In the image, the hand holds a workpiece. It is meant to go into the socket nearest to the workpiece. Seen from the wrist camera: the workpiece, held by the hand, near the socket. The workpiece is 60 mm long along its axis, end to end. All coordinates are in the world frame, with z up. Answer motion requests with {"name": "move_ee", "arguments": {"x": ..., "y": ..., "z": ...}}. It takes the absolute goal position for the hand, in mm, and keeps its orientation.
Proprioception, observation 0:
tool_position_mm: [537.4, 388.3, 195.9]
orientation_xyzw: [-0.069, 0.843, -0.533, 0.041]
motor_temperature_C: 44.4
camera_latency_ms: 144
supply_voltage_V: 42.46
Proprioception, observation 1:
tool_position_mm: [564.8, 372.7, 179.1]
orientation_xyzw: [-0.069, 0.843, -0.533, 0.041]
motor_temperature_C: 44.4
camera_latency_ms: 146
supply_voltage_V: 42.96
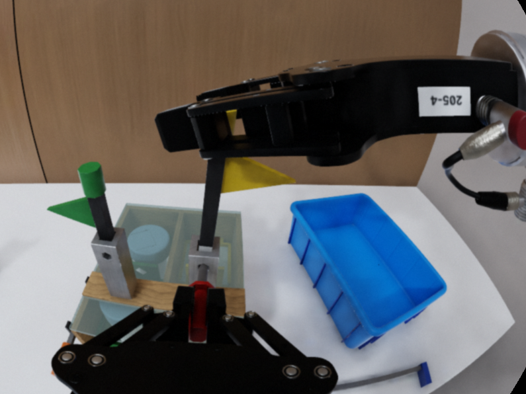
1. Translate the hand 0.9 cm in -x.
{"name": "move_ee", "arguments": {"x": 555.8, "y": 372.7, "z": 179.1}}
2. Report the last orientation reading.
[-0.069, 0.843, -0.533, 0.041]
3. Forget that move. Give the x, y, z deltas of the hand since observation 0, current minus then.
[27.4, -15.6, -16.8]
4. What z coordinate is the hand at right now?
179.1
